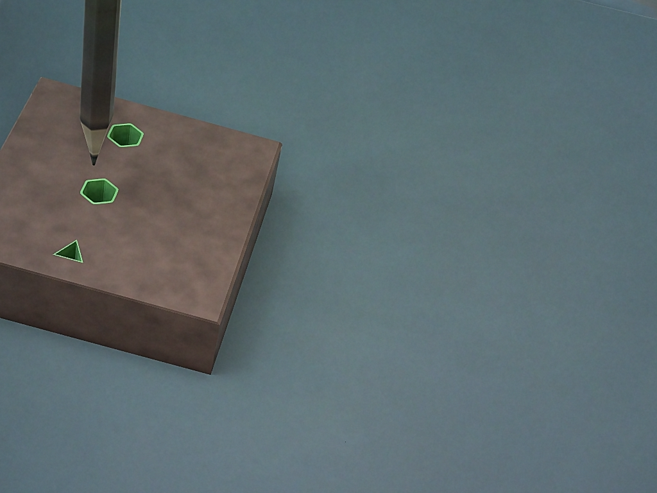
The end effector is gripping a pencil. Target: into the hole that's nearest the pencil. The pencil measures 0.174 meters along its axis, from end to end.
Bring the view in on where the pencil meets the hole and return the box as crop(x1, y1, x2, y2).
crop(20, 80, 180, 240)
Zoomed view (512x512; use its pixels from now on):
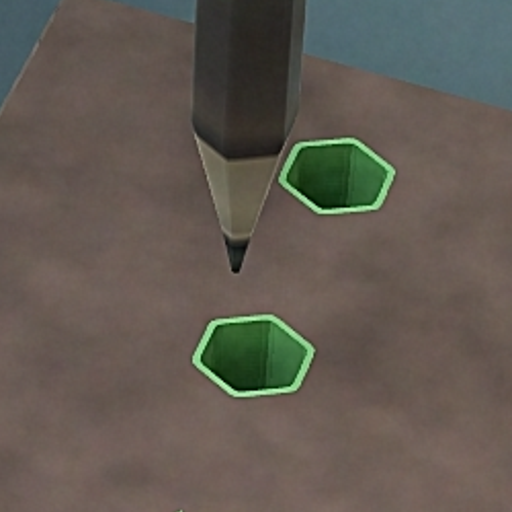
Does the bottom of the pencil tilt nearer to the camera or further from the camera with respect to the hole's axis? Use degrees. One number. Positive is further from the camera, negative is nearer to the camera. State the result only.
0
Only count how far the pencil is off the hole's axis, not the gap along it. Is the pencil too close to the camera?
No.
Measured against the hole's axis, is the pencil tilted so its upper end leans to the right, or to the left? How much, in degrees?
0 degrees
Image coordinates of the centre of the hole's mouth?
[253, 355]
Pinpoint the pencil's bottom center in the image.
[235, 270]
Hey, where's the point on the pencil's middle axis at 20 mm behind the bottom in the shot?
[247, 59]
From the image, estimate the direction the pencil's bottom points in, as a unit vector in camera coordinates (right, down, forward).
[-0.16, 0.66, 0.73]
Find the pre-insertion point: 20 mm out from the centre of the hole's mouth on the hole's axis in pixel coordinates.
[268, 152]
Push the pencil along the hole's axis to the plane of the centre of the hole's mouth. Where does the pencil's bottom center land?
[230, 347]
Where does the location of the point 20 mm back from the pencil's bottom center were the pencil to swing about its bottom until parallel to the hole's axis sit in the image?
[250, 58]
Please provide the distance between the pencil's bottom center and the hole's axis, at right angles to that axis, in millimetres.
1.8 mm
